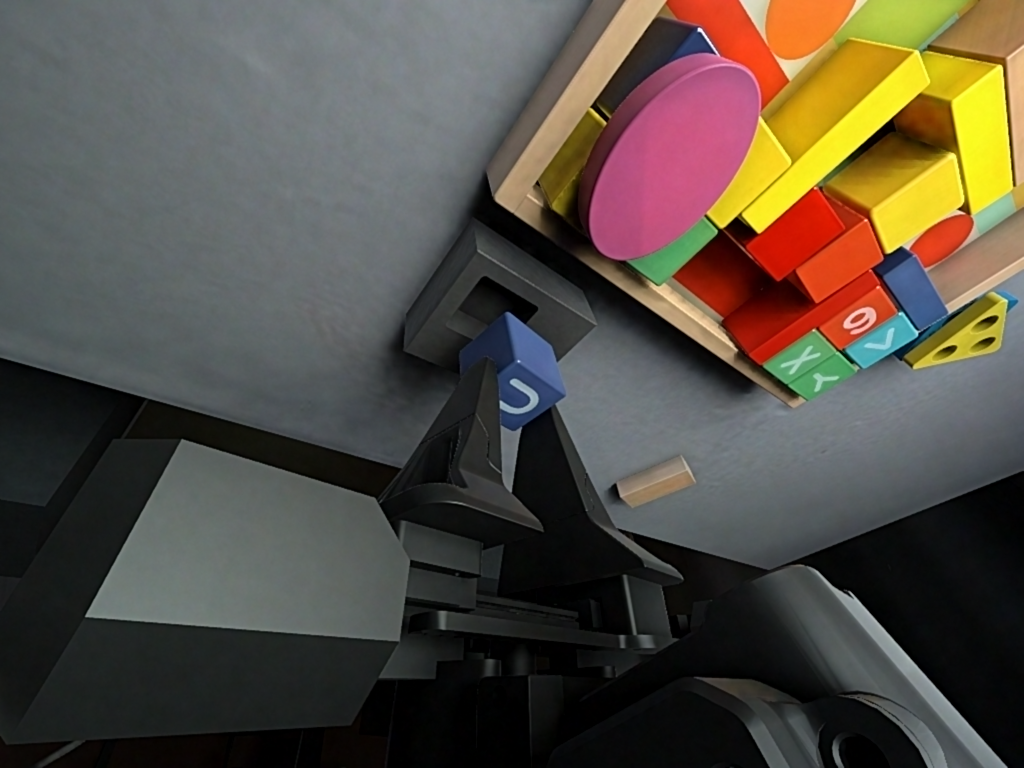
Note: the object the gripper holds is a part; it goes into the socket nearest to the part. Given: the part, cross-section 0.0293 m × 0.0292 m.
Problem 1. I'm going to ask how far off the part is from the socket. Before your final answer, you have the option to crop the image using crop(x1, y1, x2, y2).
crop(400, 220, 610, 430)
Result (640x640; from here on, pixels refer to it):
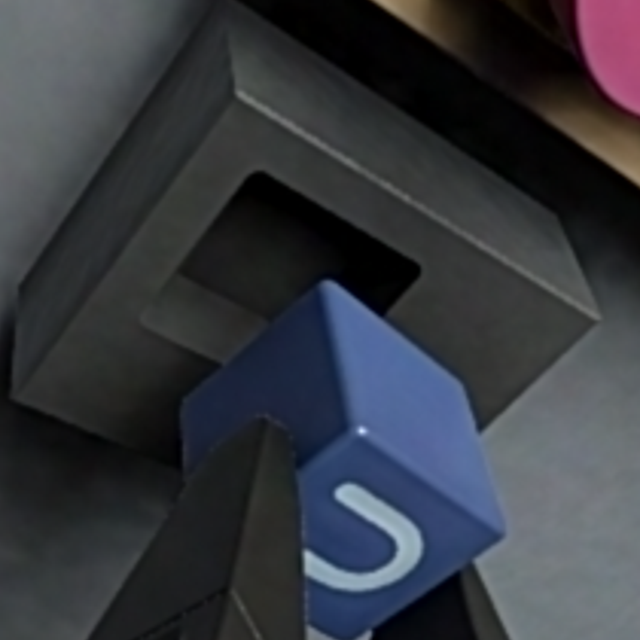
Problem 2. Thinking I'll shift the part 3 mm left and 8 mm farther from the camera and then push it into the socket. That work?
Not yet. That move goes the wrong way. Turn the part 9 deg counterclockwise, as seen from its back end. Shift the part 3 mm left and 8 mm closer to the camera. Then guide it straight in.
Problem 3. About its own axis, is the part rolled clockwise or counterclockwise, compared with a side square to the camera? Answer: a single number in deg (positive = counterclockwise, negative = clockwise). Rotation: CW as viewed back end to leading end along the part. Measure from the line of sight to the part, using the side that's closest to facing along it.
35
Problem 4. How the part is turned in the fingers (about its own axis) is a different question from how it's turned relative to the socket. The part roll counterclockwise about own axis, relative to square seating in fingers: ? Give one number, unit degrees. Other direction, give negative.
-1
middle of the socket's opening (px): [281, 295]
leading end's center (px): [322, 393]
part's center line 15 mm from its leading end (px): [337, 468]
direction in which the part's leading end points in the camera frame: [-0.14, -0.71, 0.69]
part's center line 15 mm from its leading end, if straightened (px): [336, 468]
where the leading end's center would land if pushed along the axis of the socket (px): [311, 334]
